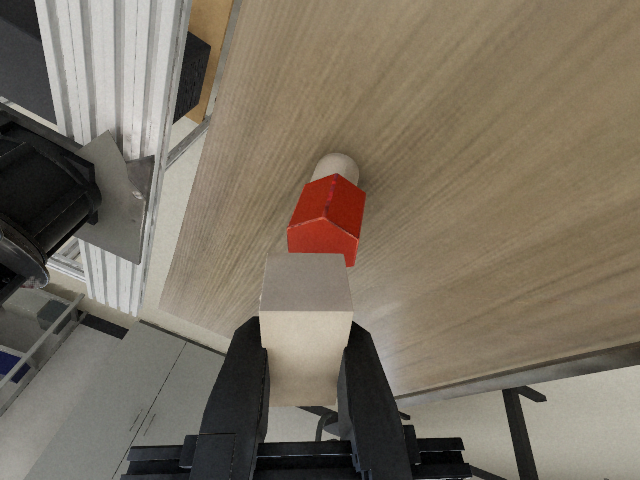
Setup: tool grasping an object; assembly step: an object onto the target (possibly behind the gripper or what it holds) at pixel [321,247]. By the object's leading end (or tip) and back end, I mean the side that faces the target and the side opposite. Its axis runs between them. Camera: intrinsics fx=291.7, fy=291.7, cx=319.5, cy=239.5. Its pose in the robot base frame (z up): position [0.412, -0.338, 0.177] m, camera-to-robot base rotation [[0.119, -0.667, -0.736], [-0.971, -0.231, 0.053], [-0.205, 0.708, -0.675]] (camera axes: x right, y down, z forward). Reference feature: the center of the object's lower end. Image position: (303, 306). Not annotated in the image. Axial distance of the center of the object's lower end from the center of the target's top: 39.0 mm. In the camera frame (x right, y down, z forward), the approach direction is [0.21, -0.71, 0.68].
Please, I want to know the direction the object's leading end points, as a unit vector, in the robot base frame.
[-0.20, 0.23, -0.95]
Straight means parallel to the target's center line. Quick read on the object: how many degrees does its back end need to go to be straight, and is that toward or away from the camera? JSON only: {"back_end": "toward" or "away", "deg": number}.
{"back_end": "away", "deg": 13}
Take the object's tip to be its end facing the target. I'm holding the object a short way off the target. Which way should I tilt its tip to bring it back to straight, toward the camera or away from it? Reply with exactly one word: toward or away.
toward
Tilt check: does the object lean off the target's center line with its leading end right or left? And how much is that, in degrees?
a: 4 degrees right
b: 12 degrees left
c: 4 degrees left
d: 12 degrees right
b
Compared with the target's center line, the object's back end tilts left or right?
right
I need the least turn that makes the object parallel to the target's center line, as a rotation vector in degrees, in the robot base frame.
[-13, -12, 0]
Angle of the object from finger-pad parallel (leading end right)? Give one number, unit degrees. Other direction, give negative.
0
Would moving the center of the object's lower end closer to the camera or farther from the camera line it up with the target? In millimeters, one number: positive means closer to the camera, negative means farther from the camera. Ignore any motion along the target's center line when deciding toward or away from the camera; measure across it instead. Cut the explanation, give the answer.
-2.3
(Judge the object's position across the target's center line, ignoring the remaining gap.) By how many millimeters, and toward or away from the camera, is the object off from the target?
2.3 mm toward the camera.
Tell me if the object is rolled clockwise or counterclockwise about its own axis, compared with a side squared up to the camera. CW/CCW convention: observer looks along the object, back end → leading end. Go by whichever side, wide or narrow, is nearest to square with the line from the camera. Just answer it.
clockwise
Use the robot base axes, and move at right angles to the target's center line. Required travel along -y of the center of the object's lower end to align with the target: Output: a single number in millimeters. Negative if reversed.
0.4
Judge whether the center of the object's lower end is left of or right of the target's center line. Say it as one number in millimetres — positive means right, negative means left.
-0.5
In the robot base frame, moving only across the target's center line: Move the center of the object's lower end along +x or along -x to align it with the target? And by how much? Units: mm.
-x, 2.3 mm
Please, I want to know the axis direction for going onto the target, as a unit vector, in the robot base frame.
[0.00, 0.00, -1.00]
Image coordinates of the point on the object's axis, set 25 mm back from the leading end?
(303, 358)
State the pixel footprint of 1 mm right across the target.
1.8
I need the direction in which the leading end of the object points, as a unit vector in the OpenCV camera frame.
[-0.05, -0.59, 0.80]
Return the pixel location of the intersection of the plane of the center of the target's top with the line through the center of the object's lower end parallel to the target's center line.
(321, 244)
